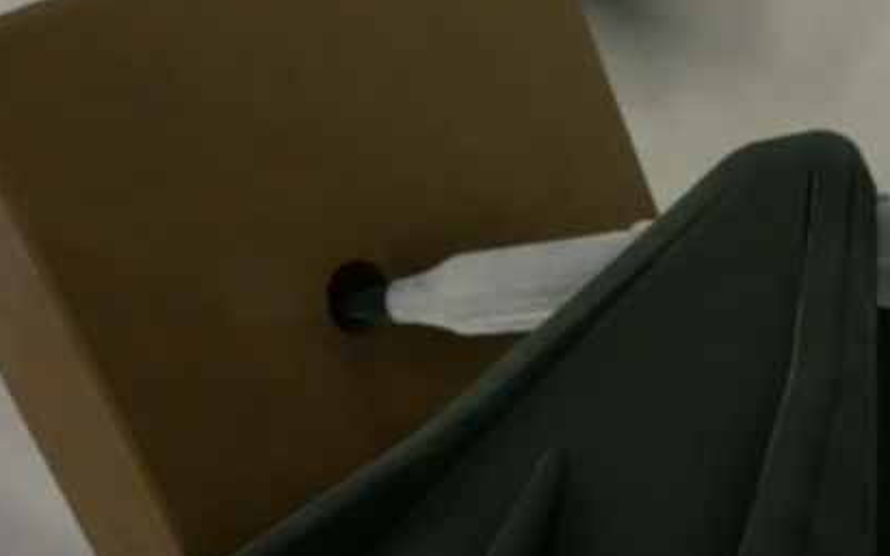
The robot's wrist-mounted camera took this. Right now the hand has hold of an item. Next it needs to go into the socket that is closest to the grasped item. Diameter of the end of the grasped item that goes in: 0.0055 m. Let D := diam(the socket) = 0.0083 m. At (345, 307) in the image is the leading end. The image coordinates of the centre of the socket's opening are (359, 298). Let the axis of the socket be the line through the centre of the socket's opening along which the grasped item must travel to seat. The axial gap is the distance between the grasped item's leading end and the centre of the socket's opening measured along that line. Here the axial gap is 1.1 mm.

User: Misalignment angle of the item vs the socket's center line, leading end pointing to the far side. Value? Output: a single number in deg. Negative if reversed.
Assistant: -15
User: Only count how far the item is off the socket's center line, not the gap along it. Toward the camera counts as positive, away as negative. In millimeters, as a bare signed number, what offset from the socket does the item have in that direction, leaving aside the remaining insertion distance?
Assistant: 2.7
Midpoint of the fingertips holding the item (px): (731, 237)
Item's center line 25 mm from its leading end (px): (549, 285)
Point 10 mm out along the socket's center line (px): (419, 292)
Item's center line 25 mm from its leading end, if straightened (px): (507, 292)
